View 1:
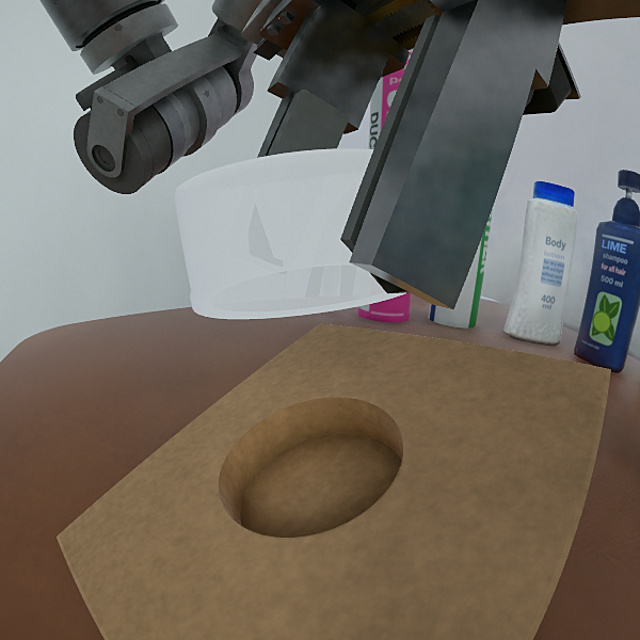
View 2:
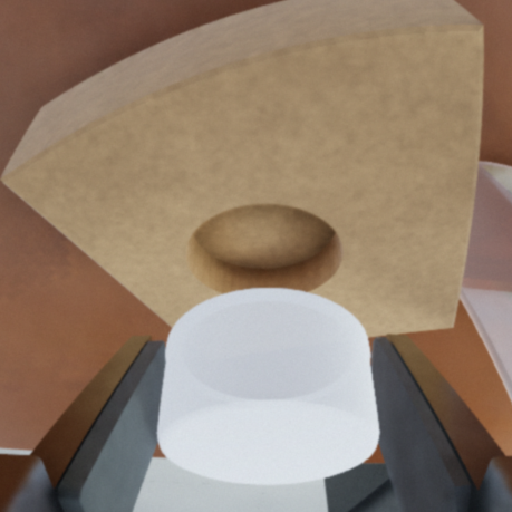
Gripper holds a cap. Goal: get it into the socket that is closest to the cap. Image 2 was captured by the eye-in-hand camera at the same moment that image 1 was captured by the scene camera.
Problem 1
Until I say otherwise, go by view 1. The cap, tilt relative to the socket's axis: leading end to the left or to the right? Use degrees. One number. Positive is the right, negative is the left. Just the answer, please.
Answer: -10
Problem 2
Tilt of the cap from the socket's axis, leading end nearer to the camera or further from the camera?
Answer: Nearer
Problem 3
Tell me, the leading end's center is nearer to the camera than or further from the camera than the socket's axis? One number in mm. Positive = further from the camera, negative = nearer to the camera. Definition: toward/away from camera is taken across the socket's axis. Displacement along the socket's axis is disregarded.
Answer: +3.6
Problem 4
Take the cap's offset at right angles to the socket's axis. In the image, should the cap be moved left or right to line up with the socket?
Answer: Left
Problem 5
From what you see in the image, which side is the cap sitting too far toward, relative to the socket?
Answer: The right
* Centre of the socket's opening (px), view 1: [306, 456]
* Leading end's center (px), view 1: [307, 282]
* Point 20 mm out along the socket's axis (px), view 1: [275, 378]
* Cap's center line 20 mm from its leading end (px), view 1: [292, 169]
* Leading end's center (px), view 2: [267, 359]
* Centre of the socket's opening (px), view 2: [264, 259]
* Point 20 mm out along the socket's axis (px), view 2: [265, 324]
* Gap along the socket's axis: 34.1 mm
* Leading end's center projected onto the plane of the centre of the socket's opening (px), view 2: [265, 230]
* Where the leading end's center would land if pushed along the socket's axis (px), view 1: [350, 429]
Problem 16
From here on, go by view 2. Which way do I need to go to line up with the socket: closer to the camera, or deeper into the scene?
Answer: Deeper into the scene.
